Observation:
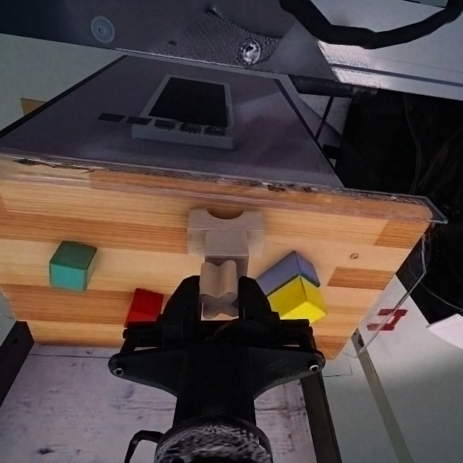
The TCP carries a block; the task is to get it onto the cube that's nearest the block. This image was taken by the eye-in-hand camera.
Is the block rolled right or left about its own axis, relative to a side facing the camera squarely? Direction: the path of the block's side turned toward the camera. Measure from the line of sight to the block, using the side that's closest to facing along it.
left

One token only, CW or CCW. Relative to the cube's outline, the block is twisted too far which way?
CCW

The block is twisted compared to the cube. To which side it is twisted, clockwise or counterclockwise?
Counterclockwise

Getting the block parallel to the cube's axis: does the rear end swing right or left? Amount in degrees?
1° right

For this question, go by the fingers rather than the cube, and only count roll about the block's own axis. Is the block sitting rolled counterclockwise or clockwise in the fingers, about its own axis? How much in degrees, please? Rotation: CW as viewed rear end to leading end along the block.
7° counterclockwise
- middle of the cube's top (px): (226, 270)
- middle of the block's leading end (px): (220, 273)
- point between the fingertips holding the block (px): (220, 289)
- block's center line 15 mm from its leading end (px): (219, 290)
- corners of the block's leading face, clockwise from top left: (199, 262), (235, 259), (239, 284), (205, 287)
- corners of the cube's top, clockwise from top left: (204, 254), (249, 255), (246, 284), (204, 284)
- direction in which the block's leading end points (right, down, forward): [-0.02, -0.59, 0.81]
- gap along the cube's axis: 3 mm
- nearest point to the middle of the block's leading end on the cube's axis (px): (226, 274)
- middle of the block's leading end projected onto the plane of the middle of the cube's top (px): (220, 270)
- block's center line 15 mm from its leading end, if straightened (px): (220, 290)
